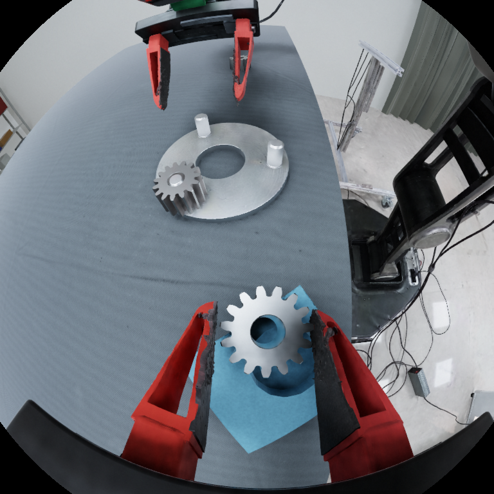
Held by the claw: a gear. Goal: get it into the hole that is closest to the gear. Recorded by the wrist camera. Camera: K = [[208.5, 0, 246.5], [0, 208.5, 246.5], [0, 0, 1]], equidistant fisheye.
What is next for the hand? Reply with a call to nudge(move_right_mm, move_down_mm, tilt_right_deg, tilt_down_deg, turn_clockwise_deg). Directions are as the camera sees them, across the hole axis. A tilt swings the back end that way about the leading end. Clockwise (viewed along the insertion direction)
nudge(13.4, 19.0, -2, 0, 0)
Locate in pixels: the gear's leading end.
(263, 330)
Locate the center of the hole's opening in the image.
(287, 361)
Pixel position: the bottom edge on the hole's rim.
(287, 397)
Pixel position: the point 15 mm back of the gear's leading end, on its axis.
(265, 331)
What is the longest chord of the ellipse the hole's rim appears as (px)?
77
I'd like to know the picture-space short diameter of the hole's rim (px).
71
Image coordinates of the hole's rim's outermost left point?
(248, 362)
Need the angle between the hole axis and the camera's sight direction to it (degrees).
13
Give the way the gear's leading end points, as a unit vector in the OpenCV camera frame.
[0.01, 0.37, 0.93]
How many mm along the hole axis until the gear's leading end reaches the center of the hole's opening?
Unclear from nearly end-on: probably 0 to 12 mm. A side view would settle it.
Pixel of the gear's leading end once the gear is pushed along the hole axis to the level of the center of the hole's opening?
(263, 330)
